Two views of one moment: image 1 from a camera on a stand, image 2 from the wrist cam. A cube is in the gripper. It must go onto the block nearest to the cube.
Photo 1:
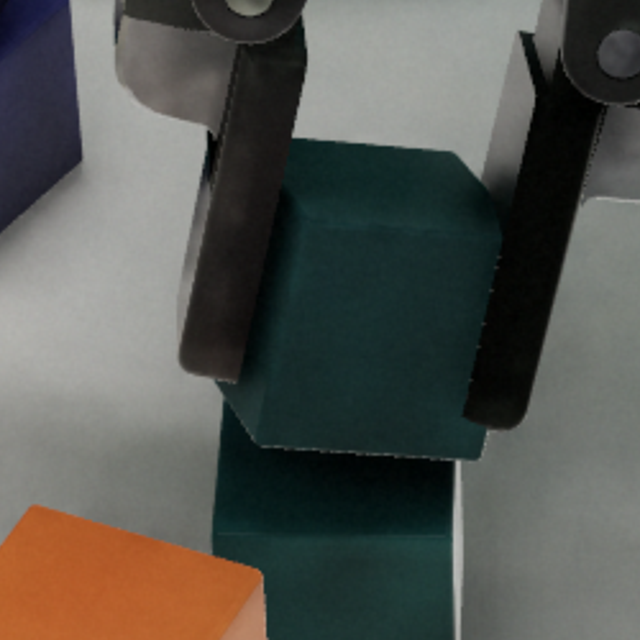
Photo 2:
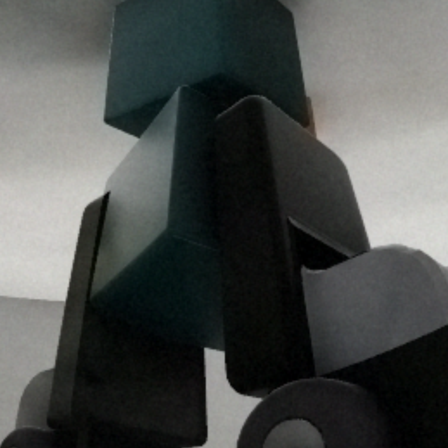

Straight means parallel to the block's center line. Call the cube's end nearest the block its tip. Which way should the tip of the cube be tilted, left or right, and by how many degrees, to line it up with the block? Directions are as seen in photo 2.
Left, 2 degrees
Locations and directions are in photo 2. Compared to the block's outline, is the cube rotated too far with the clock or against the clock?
against
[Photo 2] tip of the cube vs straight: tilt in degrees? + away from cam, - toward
+23°
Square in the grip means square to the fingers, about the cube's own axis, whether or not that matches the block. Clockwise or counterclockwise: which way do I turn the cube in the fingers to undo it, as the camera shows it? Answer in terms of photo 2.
clockwise
